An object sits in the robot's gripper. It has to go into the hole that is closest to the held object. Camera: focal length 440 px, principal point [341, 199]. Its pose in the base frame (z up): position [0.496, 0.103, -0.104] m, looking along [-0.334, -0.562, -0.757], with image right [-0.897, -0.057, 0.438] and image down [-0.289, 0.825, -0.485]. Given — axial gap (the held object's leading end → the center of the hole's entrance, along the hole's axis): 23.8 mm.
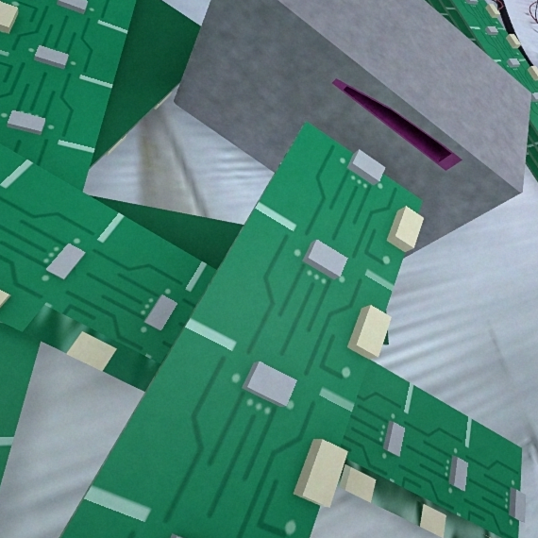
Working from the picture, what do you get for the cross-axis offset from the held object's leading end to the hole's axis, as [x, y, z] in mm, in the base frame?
[-4.2, 1.3, -5.5]
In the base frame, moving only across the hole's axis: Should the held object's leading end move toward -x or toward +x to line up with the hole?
-x
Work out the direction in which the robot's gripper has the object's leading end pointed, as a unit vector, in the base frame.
[-0.27, -0.95, 0.13]
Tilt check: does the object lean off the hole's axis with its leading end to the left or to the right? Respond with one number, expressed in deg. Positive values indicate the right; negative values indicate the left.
0
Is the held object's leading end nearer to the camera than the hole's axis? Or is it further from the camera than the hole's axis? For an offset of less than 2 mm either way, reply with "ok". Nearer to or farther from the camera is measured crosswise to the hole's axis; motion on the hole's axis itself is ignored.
nearer
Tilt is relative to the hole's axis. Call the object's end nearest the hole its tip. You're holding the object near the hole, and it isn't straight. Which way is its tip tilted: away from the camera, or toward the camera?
toward
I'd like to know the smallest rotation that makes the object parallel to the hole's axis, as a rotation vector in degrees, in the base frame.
[7, -2, -2]
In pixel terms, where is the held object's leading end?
[367, 161]
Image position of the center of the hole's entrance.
[398, 122]
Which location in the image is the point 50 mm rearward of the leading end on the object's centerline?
[261, 402]
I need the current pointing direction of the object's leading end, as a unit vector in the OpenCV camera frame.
[0.35, -0.77, 0.53]
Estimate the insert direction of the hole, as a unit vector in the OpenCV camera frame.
[0.32, -0.70, 0.64]
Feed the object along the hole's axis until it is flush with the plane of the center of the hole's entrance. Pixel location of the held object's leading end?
[395, 98]
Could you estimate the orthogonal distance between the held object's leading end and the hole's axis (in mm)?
7.1 mm
